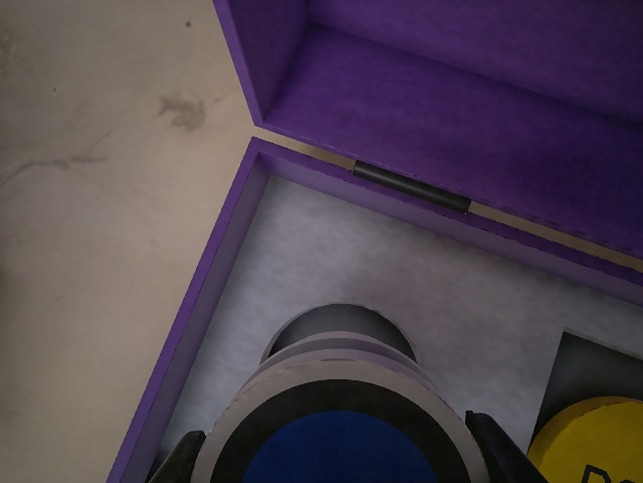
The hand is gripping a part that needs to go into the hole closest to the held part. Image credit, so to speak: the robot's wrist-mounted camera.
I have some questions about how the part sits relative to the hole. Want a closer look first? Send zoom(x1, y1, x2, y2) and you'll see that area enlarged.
zoom(150, 123, 510, 483)
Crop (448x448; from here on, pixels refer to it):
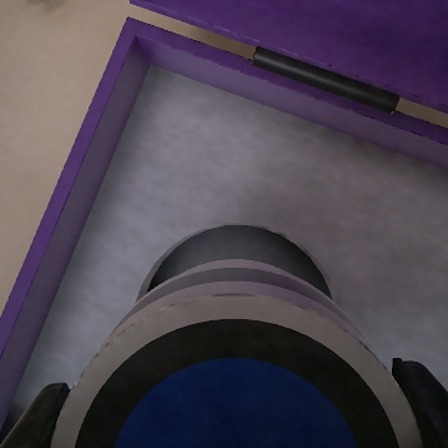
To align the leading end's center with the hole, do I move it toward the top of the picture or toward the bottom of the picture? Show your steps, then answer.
Leading end at [236, 370], hole at [237, 331]
Gap along the axis ≈ 27.4 mm
Pushed straight in, it lands at [237, 348]
Its miss has a component of 17.4 px toward the bottom of the picture
Scale that way ≈ 3.89 px/mm
Offset = 17.4 / 3.89 = 4.5 mm
Final answer: Up
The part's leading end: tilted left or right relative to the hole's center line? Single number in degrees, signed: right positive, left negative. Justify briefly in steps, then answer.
Leading end at [236, 370]
30 mm back along its center line: [236, 434]
If it were straight, that would be at [233, 409]
The difference has a component of 2.0 px right
At about 5.93 px/mm, that's 2.0 / 5.93 = 0.3 mm
Its back end leans asin(0.3 / 30) = 1° that way, so its leading end points left
Final answer: -1
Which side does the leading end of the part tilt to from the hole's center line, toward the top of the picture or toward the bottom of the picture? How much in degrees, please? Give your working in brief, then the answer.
Leading end at [236, 370]
30 mm back along its center line: [236, 434]
If it were straight, that would be at [233, 409]
The difference has a component of 25.4 px toward the bottom of the picture
At about 6.33 px/mm, that's 25.4 / 6.33 = 4.0 mm
Its back end leans asin(4.0 / 30) = 8° that way, so its leading end points toward the top of the picture
Final answer: 8° up
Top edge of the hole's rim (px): [236, 222]
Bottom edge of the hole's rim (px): [238, 446]
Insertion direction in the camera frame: [0.05, 0.17, 0.98]
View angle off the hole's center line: 8°
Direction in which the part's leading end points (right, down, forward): [0.04, 0.03, 1.00]
